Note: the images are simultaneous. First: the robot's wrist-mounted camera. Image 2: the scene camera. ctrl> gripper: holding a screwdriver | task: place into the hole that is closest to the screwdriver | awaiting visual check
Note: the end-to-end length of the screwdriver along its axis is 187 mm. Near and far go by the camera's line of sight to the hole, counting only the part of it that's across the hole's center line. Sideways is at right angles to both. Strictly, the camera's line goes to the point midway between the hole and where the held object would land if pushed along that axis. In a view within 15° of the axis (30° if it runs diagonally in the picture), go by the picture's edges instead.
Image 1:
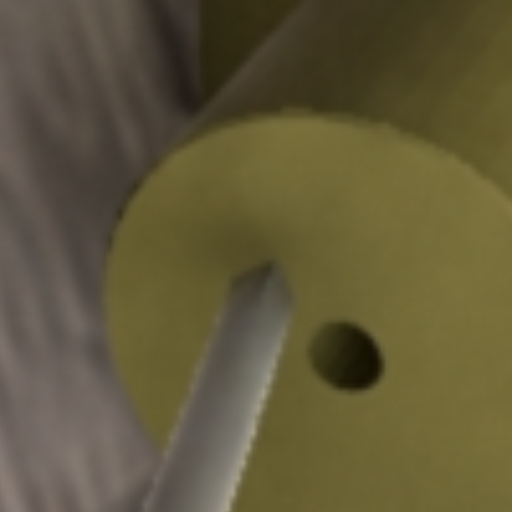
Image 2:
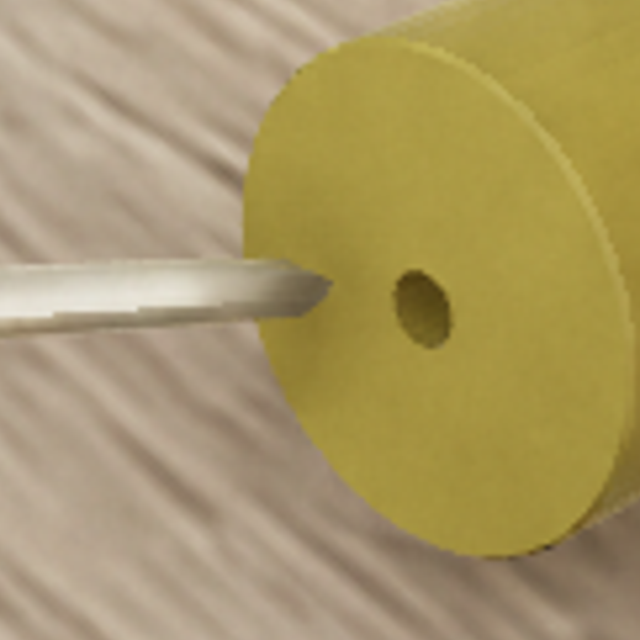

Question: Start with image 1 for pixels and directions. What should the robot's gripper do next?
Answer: Tilt the screwdriver's back end 9 degrees left and 16 degrees to the far side, pivoting on its leading end. Move the screwdriver 8.4 mm right and 3.7 mm to the far side. Then slide it straight in.
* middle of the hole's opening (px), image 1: [344, 356]
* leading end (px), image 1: [272, 266]
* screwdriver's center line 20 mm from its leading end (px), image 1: [227, 395]
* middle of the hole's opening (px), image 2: [422, 309]
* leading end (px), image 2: [326, 285]
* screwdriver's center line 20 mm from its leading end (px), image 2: [144, 295]
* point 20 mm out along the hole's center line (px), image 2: [230, 401]
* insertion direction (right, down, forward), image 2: [0.76, -0.43, 0.49]
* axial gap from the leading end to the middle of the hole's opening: 1.2 mm
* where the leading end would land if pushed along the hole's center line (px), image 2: [337, 280]
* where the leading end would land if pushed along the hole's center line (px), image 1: [279, 258]
